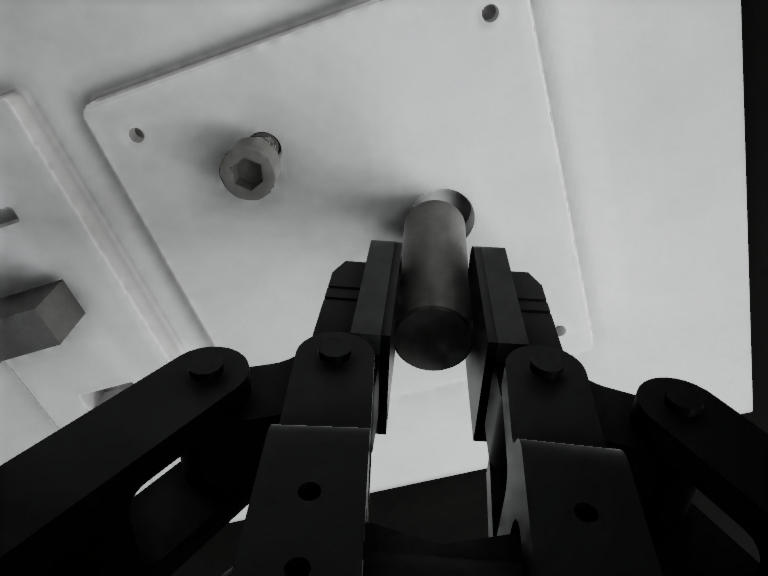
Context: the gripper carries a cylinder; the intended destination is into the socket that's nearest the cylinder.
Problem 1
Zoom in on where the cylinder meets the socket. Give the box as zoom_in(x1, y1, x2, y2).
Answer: zoom_in(360, 80, 620, 340)
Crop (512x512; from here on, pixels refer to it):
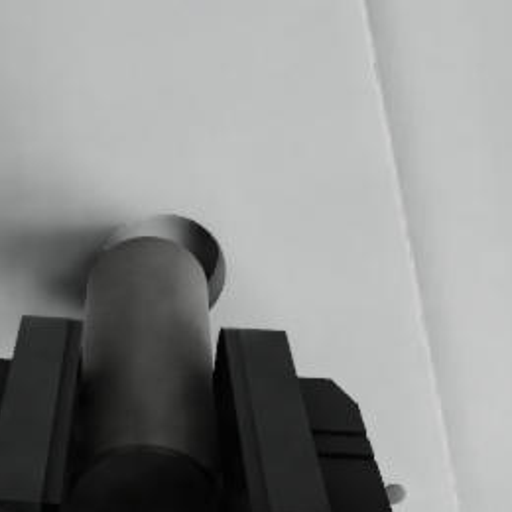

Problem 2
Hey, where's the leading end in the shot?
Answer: [146, 289]

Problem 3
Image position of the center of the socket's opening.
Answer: [161, 274]

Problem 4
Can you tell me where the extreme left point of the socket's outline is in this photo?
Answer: [97, 284]

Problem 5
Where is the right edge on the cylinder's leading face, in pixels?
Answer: [206, 282]

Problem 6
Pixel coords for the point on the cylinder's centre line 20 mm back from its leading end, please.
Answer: [145, 365]

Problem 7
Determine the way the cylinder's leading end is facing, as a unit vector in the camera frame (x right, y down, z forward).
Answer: [0.08, -0.54, 0.84]

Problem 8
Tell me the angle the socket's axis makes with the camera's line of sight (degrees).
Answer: 24

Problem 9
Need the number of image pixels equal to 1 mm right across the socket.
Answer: 7.4

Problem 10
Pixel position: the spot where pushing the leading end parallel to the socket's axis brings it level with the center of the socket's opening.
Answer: [145, 279]

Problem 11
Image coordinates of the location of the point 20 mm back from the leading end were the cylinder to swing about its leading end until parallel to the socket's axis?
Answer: [156, 360]

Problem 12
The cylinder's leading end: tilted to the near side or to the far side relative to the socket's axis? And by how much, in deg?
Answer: 1 degree to the near side

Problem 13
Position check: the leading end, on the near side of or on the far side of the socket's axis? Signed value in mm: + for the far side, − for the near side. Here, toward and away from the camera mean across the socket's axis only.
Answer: 0

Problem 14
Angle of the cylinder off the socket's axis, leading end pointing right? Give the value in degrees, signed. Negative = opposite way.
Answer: +4
